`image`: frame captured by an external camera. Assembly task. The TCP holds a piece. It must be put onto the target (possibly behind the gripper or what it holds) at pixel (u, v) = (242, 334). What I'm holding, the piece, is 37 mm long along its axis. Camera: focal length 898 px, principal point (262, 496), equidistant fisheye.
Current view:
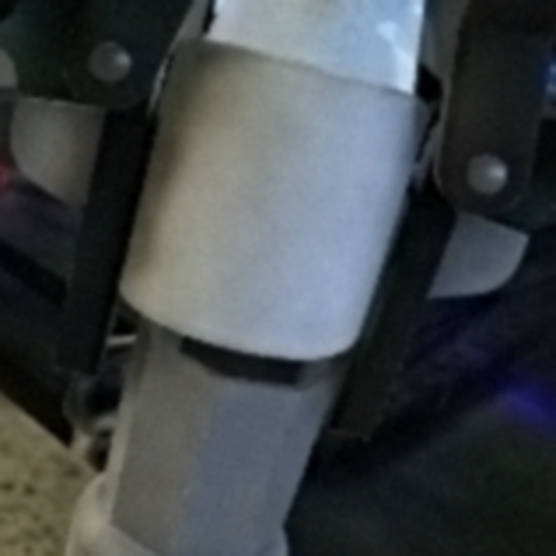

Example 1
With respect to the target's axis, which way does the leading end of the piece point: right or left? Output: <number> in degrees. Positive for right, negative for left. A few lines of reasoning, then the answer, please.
Leading end at (233, 312)
30 mm back along its center line: (290, 109)
If it were straight, that would be at (294, 114)
The difference has a component of 5.8 px left
At about 7.63 px/mm, that's 5.8 / 7.63 = 0.8 mm
Its upper end leans asin(0.8 / 30) = 2° that way, so its leading end points right
So: 2

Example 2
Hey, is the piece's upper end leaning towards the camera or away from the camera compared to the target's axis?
Away

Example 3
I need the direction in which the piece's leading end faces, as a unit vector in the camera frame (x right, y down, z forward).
[-0.26, 0.84, 0.48]

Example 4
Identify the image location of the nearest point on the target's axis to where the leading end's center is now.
(247, 317)

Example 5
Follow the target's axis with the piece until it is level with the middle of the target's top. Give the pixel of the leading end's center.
(228, 329)
